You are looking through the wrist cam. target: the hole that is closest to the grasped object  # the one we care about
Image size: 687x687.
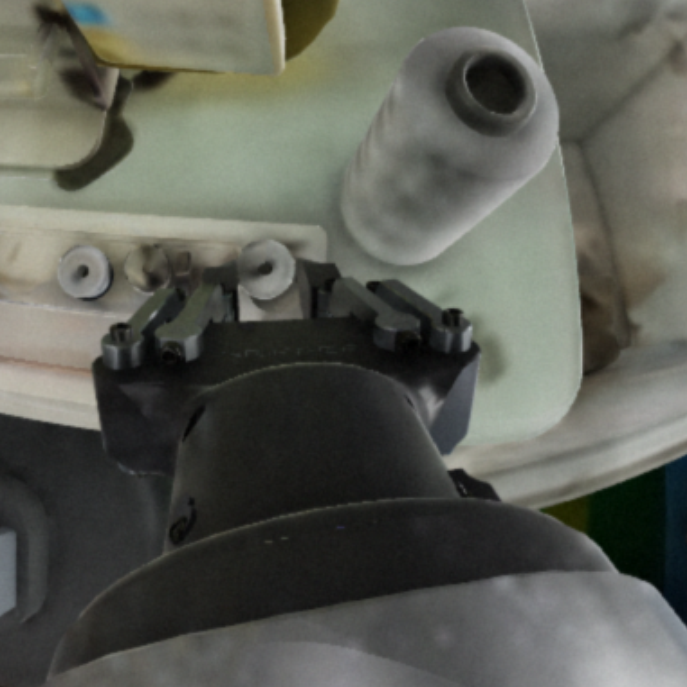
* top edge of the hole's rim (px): (275, 253)
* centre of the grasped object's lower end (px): (264, 270)
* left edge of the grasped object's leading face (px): (235, 270)
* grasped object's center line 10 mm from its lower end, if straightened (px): (264, 266)
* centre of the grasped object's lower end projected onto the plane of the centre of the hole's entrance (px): (264, 271)
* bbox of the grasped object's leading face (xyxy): [235, 242, 292, 298]

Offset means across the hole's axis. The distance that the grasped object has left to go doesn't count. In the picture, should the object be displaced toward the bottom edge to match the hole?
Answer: Yes

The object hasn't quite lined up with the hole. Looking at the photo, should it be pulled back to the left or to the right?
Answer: It should be pulled back to the right.
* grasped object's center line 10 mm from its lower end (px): (265, 268)
